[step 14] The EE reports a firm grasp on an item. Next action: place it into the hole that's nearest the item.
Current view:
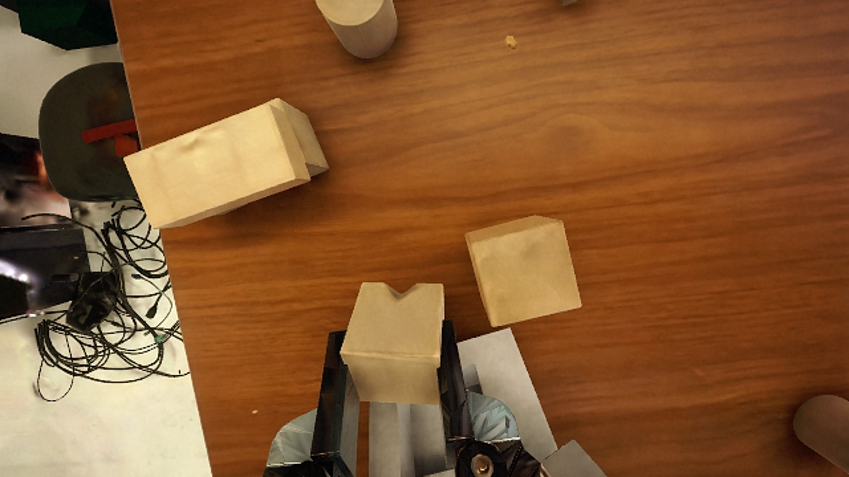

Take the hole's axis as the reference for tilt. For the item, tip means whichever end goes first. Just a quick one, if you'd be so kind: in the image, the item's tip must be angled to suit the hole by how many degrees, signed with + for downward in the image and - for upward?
-2°
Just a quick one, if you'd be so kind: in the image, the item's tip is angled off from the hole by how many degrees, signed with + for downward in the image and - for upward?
+2°
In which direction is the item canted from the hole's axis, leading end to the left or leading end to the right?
left
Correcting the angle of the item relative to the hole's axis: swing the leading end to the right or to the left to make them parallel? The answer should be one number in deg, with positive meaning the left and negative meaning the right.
-14
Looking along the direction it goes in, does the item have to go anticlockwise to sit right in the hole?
Yes
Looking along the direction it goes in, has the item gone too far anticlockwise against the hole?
No
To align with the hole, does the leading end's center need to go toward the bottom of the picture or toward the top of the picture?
down
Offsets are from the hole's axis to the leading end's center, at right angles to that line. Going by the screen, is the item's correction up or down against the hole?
The correction is down on the screen.
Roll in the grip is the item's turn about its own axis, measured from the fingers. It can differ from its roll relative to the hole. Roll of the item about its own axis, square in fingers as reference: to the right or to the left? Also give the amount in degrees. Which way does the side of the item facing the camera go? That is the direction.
10° left
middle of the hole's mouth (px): (441, 416)
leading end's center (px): (404, 364)
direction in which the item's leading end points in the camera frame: [0.06, 0.79, 0.61]
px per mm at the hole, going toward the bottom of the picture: 2.8
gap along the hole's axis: 20.9 mm
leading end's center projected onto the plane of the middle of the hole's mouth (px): (421, 390)
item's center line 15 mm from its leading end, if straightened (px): (390, 343)
